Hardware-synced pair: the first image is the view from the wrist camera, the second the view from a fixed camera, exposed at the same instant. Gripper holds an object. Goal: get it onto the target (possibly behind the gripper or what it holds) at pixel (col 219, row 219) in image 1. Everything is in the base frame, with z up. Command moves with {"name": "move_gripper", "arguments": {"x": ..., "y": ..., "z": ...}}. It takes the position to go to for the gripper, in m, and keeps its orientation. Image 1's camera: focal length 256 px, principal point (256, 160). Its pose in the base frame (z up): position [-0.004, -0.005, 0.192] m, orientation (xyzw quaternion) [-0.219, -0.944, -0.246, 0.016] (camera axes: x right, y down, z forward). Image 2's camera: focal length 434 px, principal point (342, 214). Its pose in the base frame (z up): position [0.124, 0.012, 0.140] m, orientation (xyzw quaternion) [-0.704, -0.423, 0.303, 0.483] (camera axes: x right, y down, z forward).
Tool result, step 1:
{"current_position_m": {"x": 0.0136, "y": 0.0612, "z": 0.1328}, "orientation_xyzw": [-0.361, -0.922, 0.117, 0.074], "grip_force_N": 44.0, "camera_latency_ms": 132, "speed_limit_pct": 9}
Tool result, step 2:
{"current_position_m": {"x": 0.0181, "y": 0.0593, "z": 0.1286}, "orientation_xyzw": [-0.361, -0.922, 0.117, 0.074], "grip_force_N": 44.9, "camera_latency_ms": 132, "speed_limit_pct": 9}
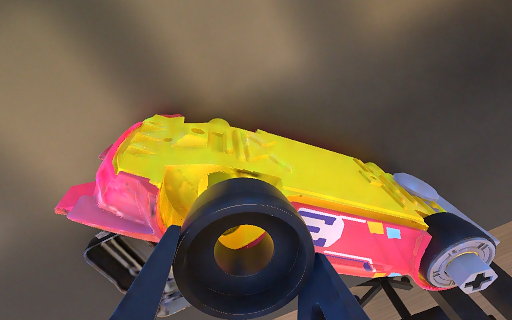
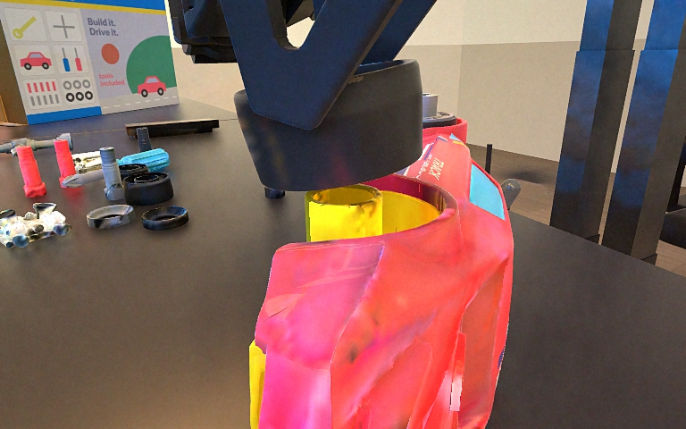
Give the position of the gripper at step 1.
{"x": 0.0136, "y": 0.0612, "z": 0.1328}
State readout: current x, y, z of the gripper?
{"x": 0.0181, "y": 0.0593, "z": 0.1286}
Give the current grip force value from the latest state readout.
44.9 N
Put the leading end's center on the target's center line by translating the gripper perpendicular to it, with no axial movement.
{"name": "move_gripper", "arguments": {"x": 0.0260, "y": 0.0559, "z": 0.1286}}
